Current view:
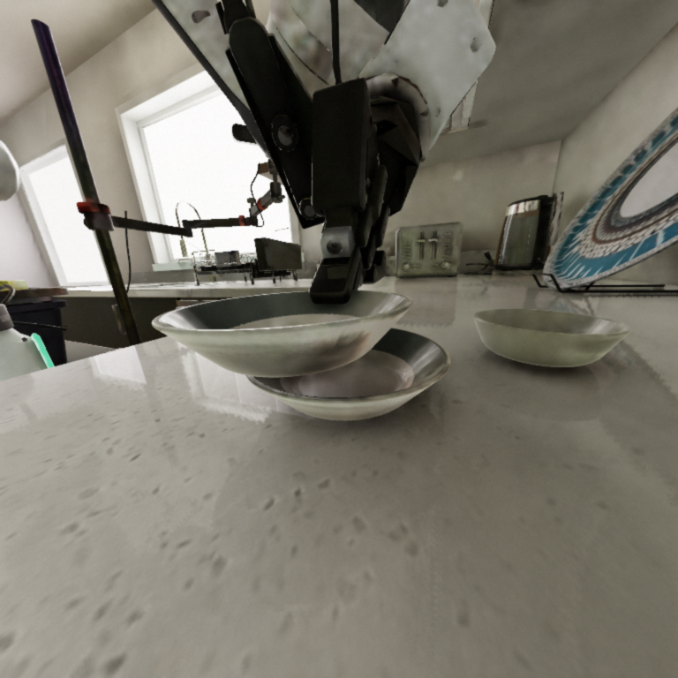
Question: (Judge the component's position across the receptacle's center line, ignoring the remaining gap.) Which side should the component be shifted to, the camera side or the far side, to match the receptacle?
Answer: The far side, 11 mm.
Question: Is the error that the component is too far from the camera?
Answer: No
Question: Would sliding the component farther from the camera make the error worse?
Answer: No
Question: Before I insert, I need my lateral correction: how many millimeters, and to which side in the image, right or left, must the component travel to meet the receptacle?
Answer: 20 mm, right
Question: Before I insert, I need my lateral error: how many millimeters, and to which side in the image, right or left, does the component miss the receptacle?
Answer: 20 mm, left
